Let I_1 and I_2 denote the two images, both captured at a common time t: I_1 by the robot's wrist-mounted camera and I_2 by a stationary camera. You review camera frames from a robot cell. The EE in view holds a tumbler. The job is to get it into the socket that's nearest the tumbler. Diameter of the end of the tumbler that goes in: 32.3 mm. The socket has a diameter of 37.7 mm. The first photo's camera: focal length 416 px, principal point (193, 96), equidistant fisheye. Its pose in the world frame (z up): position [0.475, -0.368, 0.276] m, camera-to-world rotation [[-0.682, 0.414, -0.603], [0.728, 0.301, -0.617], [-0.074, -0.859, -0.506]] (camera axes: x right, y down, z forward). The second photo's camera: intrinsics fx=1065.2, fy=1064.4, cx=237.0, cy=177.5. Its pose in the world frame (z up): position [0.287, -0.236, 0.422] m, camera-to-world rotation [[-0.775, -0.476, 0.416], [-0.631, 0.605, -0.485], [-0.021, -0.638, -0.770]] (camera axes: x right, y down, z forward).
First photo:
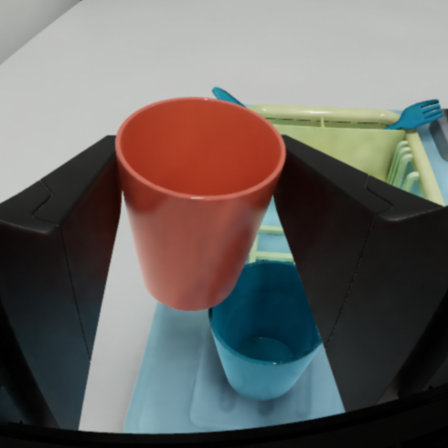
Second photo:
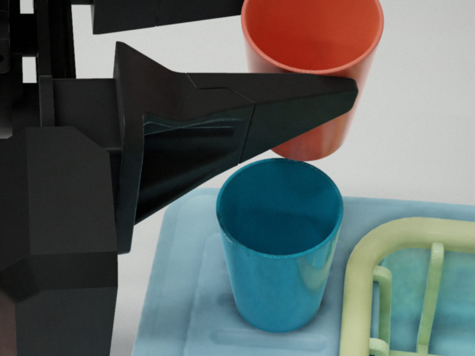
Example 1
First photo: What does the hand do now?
Swing the tumbler's top 7.7° left, pivoting on its leading end. Move the tumbler 2.62 cm right and 0.89 cm toward the camera. Then guide it straight in.
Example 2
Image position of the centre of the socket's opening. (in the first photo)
(271, 308)
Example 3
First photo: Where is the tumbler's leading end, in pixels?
(189, 272)
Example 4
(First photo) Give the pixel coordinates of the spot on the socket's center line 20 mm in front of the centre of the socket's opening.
(275, 274)
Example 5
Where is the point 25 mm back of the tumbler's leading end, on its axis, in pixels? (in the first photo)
(194, 220)
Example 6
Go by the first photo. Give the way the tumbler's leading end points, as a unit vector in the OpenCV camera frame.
[-0.06, 0.86, 0.50]
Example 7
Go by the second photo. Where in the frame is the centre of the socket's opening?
(279, 205)
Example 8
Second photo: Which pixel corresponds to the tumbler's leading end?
(303, 123)
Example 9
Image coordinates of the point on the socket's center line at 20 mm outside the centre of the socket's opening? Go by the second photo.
(280, 165)
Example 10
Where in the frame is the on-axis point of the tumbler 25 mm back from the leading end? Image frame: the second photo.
(307, 76)
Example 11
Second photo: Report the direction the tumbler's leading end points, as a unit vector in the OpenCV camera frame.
[0.00, 0.53, 0.85]
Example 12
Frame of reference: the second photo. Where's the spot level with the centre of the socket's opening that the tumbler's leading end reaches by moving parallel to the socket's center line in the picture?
(302, 143)
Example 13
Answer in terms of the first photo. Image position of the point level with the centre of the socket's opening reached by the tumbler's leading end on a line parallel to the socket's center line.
(191, 288)
